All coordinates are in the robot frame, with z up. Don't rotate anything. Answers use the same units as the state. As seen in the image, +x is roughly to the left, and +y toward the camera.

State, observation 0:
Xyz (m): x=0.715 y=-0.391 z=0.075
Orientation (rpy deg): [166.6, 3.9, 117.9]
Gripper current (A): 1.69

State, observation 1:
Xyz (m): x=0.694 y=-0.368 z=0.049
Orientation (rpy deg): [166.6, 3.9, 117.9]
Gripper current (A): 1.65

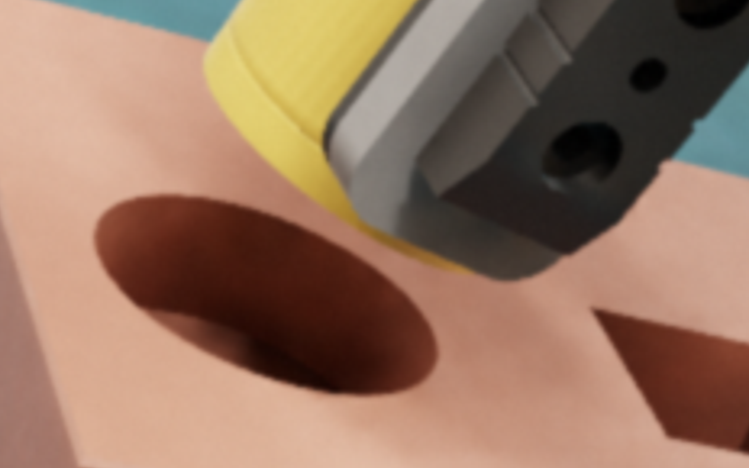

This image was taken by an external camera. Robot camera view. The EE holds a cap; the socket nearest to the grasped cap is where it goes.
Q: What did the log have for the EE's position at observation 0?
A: x=0.715 y=-0.391 z=0.075
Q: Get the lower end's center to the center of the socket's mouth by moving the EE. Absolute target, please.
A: x=0.696 y=-0.367 z=0.035
